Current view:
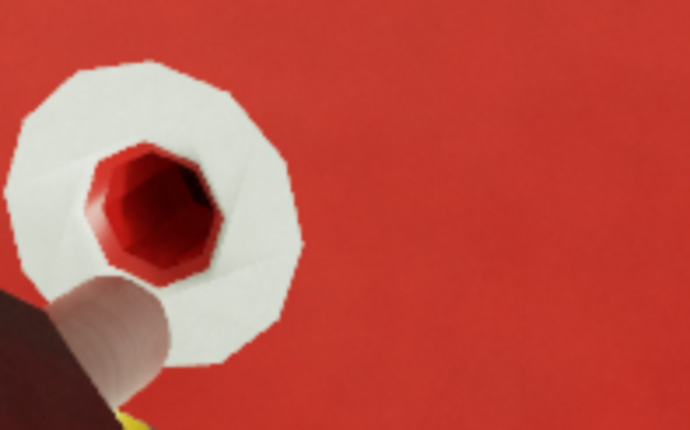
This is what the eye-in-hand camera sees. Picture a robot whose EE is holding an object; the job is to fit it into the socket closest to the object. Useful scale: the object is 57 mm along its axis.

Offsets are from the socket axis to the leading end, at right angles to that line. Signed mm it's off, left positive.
-11.0 mm
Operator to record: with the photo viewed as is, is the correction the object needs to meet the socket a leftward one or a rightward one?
Leftward
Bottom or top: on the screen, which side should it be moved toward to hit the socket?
bottom
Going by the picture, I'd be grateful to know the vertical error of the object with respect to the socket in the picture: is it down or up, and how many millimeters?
Up, 4.4 mm
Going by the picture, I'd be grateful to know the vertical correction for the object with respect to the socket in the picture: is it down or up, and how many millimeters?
Down, 4.4 mm
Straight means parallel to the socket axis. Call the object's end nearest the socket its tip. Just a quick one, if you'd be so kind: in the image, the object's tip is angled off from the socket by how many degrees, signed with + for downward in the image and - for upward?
+6°
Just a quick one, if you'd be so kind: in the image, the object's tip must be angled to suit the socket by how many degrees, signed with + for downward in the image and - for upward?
-6°
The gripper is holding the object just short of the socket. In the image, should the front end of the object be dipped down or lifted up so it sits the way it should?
up
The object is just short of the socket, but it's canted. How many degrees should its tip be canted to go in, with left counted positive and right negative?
-6°
